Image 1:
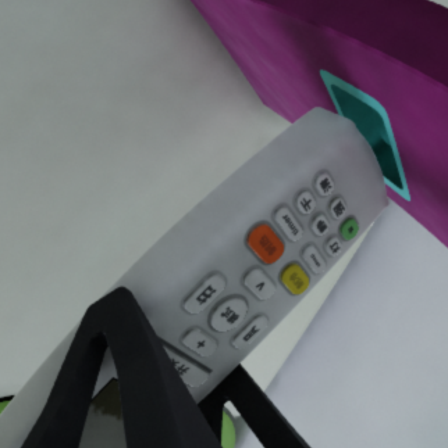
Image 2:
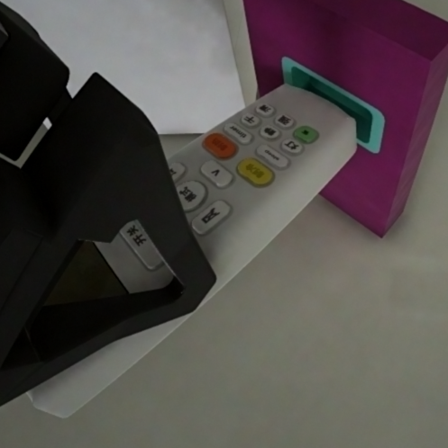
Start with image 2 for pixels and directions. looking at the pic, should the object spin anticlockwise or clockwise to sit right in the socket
clockwise
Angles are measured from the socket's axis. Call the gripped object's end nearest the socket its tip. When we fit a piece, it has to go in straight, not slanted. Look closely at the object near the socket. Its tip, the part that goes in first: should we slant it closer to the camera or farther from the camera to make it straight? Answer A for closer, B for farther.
A
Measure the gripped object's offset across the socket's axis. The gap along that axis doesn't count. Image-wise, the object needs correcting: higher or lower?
Higher
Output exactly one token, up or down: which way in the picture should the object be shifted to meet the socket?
up
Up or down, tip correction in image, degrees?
Up 5°
